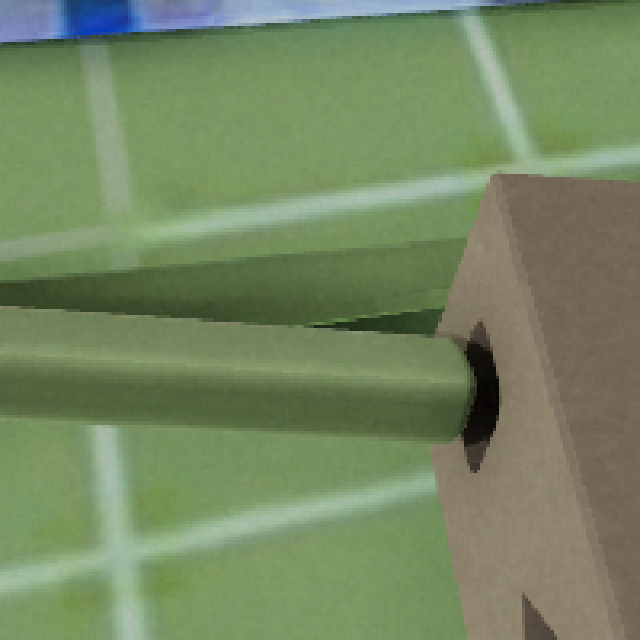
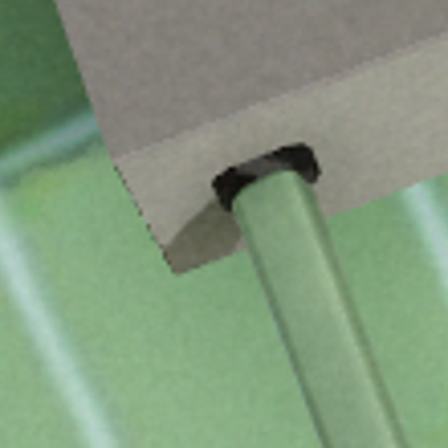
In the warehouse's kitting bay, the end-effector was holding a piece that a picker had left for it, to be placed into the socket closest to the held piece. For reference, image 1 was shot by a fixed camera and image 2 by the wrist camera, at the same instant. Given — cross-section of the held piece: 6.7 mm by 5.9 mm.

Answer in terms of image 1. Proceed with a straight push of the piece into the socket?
Not yet. Swing the piece's rear end 2.1° down in the image and 2.8° away from the camera, pivoting on its leading end. Roll it 13.0° clockwise, as seen from its rear end. Then slide it straight in.
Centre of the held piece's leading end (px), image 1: (461, 391)
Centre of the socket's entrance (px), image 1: (476, 396)
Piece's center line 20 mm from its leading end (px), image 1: (177, 373)
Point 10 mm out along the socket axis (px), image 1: (338, 392)
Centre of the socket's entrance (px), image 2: (266, 179)
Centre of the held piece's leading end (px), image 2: (269, 189)
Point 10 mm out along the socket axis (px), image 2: (303, 276)
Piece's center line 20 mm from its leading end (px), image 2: (342, 381)
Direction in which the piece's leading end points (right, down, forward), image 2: [-0.34, -0.88, 0.35]
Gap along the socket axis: 1.2 mm
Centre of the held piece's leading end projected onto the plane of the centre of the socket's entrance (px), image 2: (265, 178)
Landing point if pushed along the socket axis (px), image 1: (477, 392)
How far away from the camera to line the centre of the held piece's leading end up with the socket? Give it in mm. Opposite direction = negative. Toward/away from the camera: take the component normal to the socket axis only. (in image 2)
0.3
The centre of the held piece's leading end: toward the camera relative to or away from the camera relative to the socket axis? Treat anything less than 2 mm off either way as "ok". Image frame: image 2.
ok
